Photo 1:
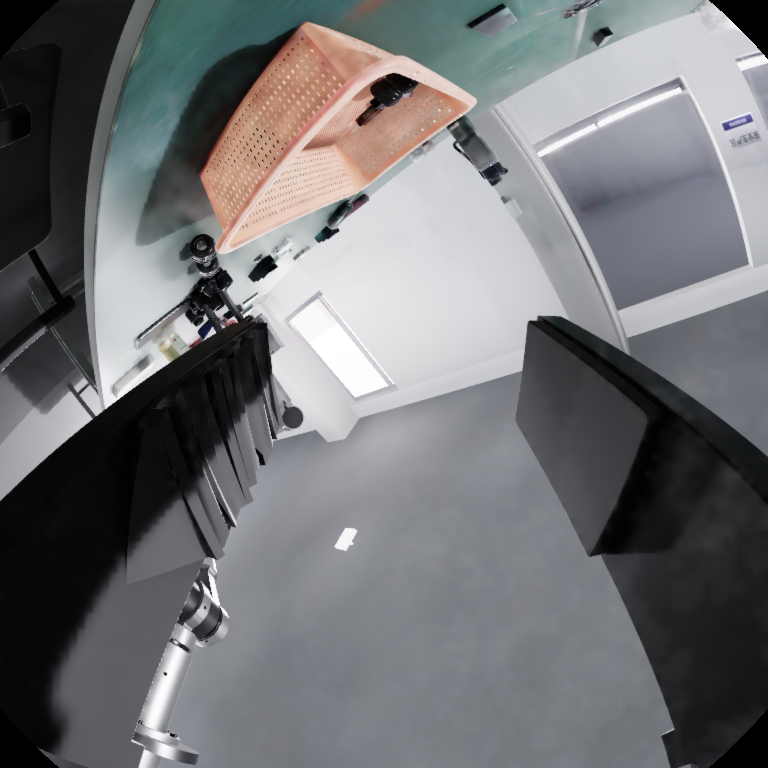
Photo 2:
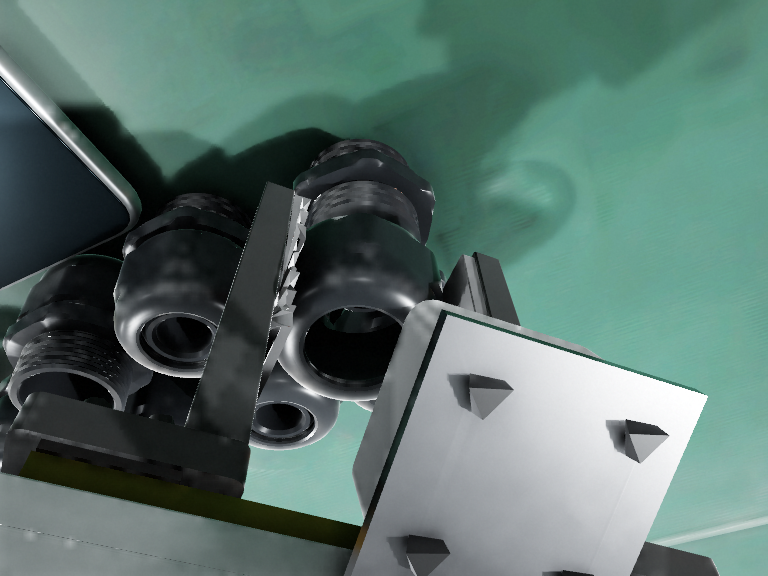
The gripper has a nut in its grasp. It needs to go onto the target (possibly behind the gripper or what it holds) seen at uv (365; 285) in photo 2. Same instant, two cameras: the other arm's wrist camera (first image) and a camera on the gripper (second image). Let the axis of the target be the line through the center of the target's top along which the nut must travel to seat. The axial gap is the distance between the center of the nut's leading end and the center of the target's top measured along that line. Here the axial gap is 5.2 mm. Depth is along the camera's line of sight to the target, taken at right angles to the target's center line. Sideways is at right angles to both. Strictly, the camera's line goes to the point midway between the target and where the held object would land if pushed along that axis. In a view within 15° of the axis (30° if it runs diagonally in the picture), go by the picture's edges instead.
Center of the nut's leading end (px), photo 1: (213, 297)
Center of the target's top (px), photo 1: (214, 294)
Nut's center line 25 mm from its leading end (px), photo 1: (219, 306)
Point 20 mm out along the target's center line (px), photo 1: (220, 301)
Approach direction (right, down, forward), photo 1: [-0.60, -0.73, -0.32]
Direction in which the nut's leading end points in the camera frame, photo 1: [-0.55, -0.81, -0.20]
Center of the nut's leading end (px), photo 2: (356, 280)
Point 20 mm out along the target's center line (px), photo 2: (368, 343)
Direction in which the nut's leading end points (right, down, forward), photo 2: [-0.03, -0.58, 0.81]
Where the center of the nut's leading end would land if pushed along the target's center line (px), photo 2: (355, 266)
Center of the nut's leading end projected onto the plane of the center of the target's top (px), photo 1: (212, 295)
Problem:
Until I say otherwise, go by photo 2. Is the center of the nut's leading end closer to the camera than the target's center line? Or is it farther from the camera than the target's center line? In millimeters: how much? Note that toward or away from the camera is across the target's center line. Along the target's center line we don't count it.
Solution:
Closer, 7.2 mm
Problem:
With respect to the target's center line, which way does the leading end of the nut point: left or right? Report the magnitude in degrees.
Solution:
Right, 1 degree
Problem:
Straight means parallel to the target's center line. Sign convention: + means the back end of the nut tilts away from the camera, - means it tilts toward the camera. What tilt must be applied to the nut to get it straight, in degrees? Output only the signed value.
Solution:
+9
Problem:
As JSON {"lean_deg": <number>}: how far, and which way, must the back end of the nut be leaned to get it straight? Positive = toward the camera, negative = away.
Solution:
{"lean_deg": -9}
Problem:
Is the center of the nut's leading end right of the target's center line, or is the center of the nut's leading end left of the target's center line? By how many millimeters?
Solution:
Left, 2.2 mm
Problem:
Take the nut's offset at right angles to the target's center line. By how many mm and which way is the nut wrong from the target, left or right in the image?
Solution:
2.2 mm left
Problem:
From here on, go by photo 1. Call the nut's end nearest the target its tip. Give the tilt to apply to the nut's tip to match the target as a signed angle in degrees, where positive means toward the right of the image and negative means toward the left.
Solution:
-6°
